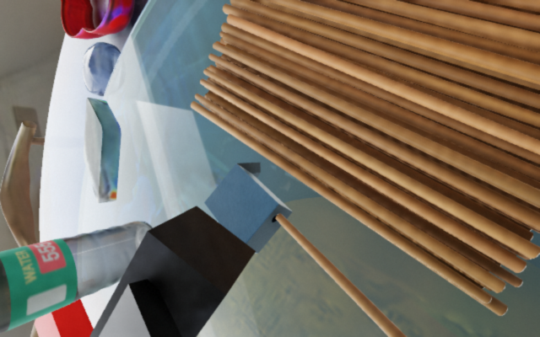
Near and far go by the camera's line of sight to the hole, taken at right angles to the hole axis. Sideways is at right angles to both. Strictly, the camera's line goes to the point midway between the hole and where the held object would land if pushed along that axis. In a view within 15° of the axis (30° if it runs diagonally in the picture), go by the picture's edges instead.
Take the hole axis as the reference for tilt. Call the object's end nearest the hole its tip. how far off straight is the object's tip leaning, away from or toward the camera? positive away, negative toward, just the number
-6°
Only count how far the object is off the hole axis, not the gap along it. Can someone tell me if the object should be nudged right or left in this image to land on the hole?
It should be nudged left.
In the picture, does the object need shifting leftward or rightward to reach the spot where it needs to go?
It needs shifting leftward.
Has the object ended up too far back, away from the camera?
No
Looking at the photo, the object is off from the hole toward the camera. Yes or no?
Yes
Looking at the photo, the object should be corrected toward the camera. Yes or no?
No
